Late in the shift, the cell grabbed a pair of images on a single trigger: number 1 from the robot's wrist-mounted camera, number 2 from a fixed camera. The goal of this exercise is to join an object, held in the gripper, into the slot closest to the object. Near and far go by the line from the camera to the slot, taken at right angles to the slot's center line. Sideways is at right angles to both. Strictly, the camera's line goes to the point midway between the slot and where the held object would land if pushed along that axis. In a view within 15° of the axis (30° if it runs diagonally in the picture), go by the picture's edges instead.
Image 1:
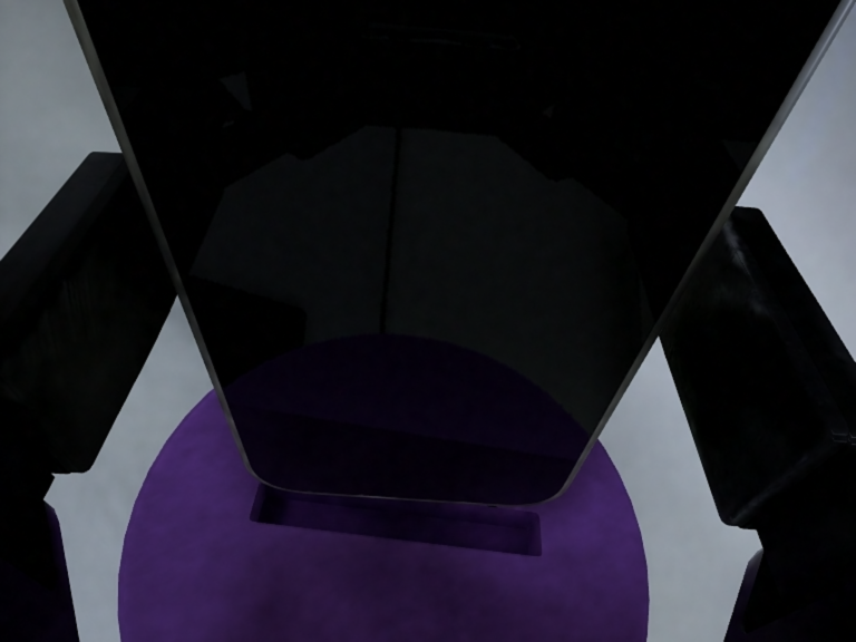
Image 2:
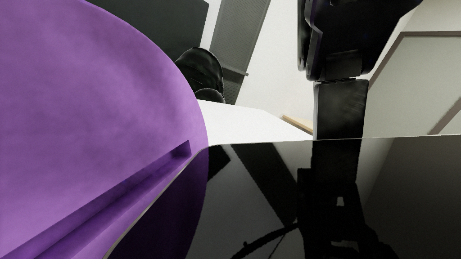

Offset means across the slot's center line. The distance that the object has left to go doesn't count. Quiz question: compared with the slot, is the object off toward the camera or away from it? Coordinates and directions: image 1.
Away from it

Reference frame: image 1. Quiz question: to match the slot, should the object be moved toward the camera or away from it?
Toward it

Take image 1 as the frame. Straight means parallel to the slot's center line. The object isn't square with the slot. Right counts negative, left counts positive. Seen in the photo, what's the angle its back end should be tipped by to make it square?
-4°

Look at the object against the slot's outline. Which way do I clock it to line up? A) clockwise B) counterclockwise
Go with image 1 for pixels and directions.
A
